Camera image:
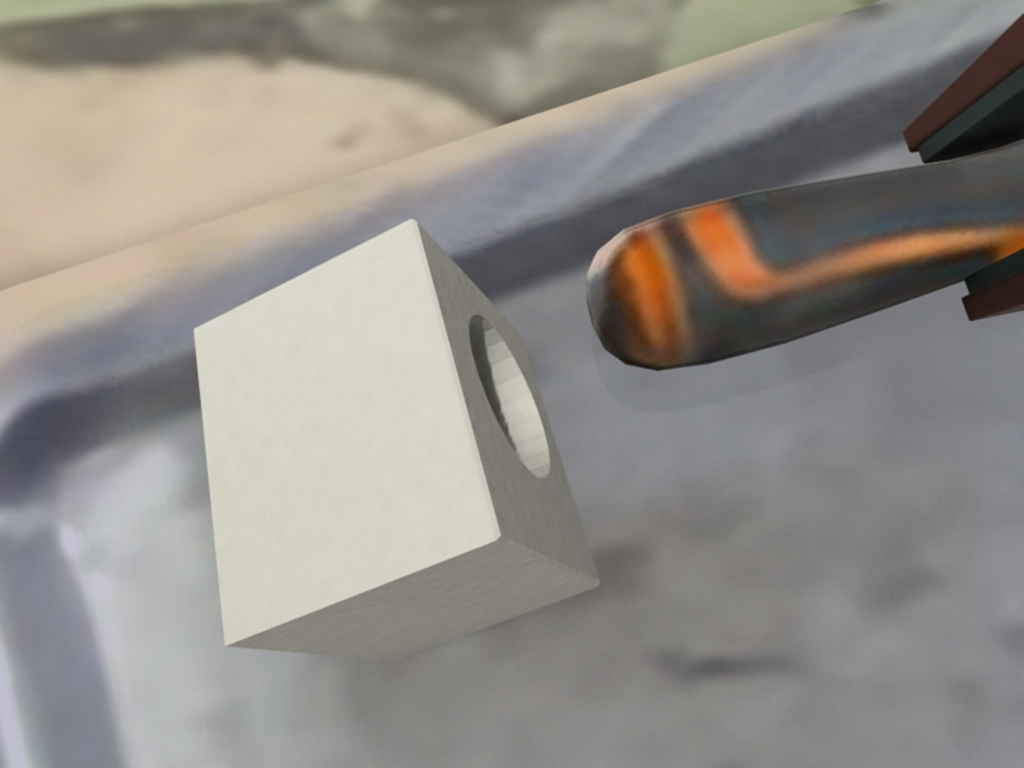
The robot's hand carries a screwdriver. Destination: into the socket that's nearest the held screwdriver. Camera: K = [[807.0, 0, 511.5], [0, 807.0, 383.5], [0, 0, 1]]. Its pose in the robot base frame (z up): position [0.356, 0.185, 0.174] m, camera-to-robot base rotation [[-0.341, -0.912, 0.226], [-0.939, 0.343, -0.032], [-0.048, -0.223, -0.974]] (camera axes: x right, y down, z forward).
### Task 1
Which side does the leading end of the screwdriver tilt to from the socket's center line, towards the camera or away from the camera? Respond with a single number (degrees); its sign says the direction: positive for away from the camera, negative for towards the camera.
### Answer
-11

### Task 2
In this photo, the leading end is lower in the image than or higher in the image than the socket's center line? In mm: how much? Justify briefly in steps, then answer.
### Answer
Leading end at (590, 313), socket at (511, 395)
Gap along the axis ≈ 16.4 mm
Pushed straight in, it lands at (509, 349)
Its miss has a component of 42.7 px up in the image
Scale that way ≈ 5.65 px/mm
Offset = 42.7 / 5.65 = 7.6 mm
Answer: Higher, 7.6 mm

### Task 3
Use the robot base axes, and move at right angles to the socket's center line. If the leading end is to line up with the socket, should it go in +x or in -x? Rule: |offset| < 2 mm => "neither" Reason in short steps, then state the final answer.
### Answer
Move down in the image ≈ 7.6 mm, along [-0.97, -0.07, -0.24]
Move away from the camera ≈ -12.8 mm, along [0.25, -0.26, -0.93]
x: 7.6 × -0.97 + -12.8 × 0.25 = -10.6 mm
Answer: -x

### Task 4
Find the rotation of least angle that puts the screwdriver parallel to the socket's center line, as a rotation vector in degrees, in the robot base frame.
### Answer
[-13, 2, 6]

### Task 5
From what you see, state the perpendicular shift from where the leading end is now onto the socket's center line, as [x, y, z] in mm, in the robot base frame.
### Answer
[-10.5, 2.8, 10.1]

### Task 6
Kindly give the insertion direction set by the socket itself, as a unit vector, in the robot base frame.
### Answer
[0.00, 0.96, -0.27]

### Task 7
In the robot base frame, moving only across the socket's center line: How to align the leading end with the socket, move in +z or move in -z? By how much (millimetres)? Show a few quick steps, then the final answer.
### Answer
Move down in the image ≈ 7.6 mm, along [-0.97, -0.07, -0.24]
Move away from the camera ≈ -12.8 mm, along [0.25, -0.26, -0.93]
z: 7.6 × -0.24 + -12.8 × -0.93 = 10.1 mm
Answer: +z, 10.1 mm

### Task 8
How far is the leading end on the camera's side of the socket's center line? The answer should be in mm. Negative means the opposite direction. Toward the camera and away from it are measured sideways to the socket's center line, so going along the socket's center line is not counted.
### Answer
-12.8

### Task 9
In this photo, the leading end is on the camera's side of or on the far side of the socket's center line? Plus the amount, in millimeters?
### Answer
Far side, 12.8 mm

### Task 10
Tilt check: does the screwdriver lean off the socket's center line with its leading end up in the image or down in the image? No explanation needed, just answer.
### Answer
Up
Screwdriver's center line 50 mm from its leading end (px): (864, 243)
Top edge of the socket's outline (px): (475, 313)
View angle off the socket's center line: 76°
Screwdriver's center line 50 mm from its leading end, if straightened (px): (866, 189)
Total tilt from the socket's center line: 15°
